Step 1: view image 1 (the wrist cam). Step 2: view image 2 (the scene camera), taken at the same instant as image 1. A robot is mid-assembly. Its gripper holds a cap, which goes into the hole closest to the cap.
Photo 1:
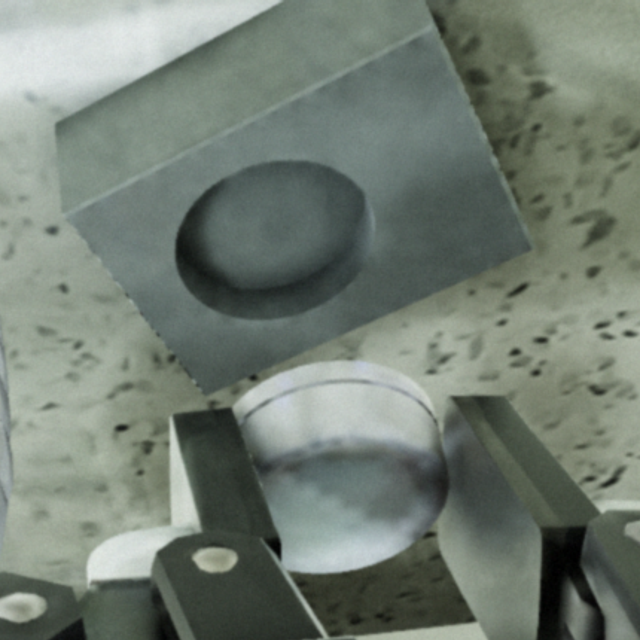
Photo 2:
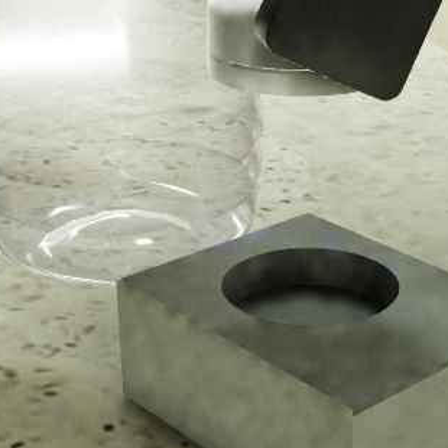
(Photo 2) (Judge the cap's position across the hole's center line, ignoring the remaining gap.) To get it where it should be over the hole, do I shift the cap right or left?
right
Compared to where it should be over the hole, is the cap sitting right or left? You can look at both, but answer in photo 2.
left
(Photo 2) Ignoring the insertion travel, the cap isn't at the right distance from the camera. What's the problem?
It's too close to the camera.
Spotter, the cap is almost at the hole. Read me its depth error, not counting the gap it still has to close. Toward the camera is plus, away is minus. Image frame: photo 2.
+1.2 mm
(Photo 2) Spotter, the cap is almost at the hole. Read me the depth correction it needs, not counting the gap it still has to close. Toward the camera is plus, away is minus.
-1.2 mm
